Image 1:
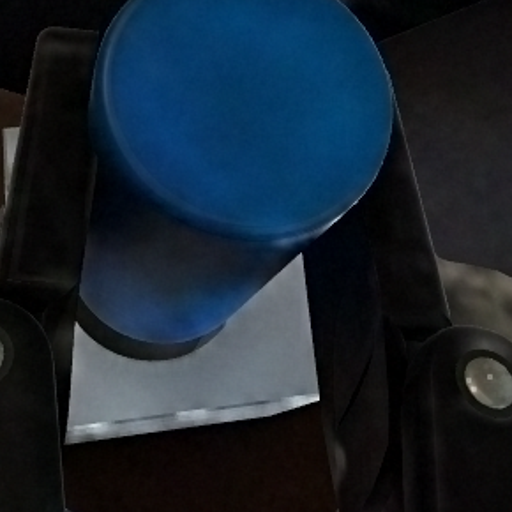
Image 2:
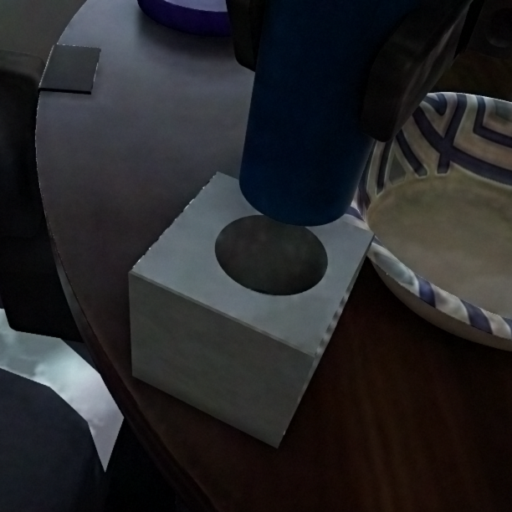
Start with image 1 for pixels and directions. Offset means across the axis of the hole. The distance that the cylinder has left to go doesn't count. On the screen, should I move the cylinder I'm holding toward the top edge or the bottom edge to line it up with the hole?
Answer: top
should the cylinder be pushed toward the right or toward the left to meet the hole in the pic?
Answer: toward the right
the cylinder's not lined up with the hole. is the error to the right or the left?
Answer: to the left
